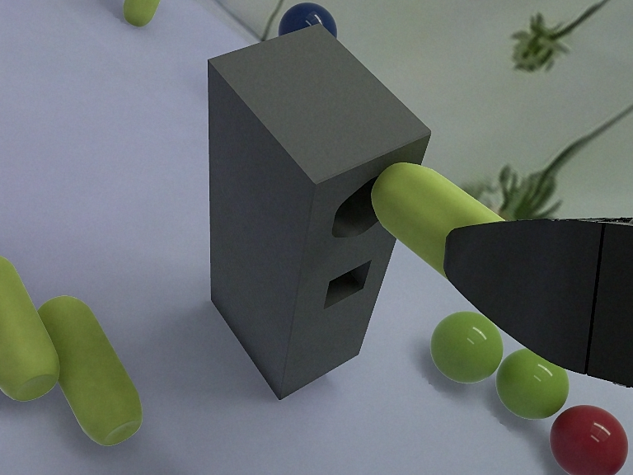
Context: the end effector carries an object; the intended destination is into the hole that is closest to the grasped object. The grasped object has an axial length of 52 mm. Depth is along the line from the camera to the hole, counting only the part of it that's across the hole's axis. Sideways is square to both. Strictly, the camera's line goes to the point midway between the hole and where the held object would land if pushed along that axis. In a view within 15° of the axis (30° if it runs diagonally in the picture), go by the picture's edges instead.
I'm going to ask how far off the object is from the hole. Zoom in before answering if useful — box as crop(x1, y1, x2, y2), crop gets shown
crop(250, 50, 480, 280)
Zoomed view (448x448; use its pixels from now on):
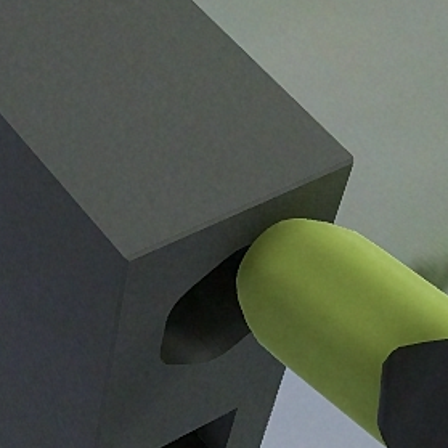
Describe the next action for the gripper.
Swing the object's back end 8° to the left and 4° further from the camera, pivoting on its leading end. Shift the object 8.8 mm to the left and 4.5 mm further from the camera. Then slide it straight in.
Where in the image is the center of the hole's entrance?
x=229, y=305
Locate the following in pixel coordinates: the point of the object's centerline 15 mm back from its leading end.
x=344, y=315
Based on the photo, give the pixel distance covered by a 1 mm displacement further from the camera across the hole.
3.0
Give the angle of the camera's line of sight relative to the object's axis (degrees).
59
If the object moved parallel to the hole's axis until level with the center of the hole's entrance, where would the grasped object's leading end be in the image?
x=265, y=253
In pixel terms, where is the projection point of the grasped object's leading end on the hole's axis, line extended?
x=233, y=309
